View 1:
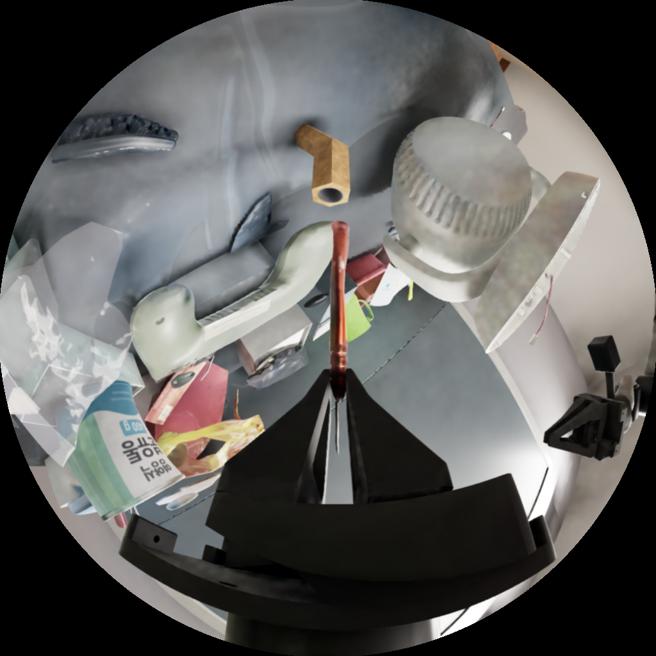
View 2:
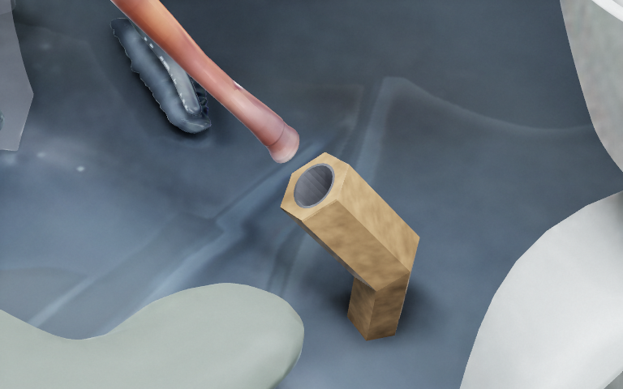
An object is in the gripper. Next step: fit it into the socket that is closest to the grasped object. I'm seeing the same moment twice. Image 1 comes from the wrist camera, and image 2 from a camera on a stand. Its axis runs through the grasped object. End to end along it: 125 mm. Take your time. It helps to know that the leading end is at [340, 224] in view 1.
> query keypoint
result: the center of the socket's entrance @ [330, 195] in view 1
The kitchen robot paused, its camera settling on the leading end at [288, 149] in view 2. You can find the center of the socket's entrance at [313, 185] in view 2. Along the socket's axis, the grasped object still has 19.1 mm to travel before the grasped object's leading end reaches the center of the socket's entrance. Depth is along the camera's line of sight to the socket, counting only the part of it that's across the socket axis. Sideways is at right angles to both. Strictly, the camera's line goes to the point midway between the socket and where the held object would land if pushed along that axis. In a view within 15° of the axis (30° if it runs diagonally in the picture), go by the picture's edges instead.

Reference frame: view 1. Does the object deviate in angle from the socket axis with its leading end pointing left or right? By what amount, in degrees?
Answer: 0°
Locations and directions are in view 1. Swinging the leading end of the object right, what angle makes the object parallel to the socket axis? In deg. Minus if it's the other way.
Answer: 0
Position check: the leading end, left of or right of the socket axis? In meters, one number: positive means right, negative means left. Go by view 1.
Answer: +0.006
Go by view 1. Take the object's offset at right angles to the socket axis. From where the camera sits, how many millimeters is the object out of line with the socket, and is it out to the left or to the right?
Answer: 6 mm, to the right
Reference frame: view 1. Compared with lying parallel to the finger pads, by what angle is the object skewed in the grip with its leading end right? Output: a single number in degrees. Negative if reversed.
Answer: +3
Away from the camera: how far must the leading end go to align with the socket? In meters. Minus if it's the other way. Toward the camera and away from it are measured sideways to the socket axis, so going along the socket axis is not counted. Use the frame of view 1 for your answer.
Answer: -0.002
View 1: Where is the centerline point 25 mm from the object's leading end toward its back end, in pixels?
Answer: [339, 265]
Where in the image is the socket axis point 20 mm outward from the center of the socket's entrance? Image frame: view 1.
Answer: [330, 223]
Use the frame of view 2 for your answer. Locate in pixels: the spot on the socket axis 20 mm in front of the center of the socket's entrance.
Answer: [272, 146]
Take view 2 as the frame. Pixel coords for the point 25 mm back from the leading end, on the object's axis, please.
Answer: [232, 95]
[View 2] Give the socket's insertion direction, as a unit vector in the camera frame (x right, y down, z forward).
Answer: [0.57, 0.55, 0.60]
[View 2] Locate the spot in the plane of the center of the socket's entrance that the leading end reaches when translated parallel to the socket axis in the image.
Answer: [327, 187]
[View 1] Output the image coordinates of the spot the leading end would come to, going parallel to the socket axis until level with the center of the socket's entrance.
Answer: [339, 197]
